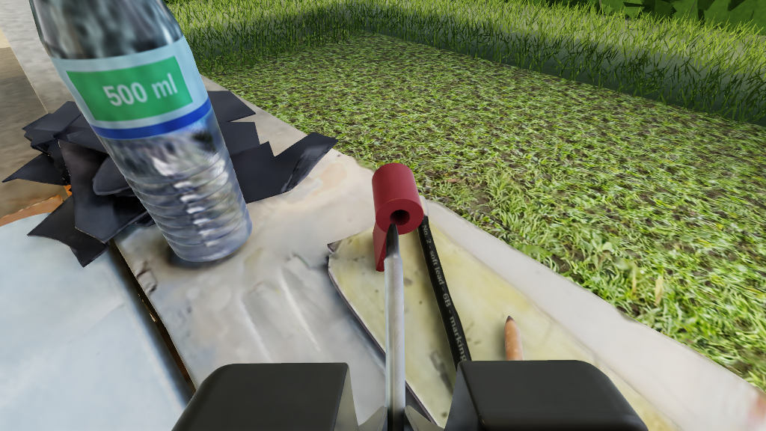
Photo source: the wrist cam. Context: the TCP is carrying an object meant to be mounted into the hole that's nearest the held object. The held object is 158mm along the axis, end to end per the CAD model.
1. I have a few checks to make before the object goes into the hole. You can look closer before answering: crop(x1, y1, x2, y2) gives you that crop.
crop(330, 200, 430, 300)
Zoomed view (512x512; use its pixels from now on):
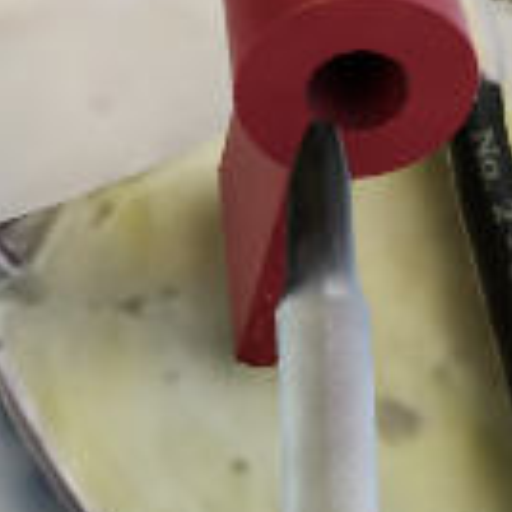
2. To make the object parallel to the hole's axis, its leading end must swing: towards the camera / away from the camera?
Away
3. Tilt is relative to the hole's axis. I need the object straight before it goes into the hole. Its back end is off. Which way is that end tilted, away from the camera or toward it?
Away from the camera.
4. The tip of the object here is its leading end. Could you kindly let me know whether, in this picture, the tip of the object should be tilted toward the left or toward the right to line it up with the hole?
The tip should be tilted toward the left.
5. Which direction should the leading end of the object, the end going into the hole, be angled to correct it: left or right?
left
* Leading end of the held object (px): (321, 125)
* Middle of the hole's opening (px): (357, 91)
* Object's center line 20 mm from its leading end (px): (322, 285)
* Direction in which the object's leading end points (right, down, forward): [0.01, -0.84, 0.55]
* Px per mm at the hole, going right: 8.7
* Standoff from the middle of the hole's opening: 5.1 mm
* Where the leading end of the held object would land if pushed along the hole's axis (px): (317, 95)
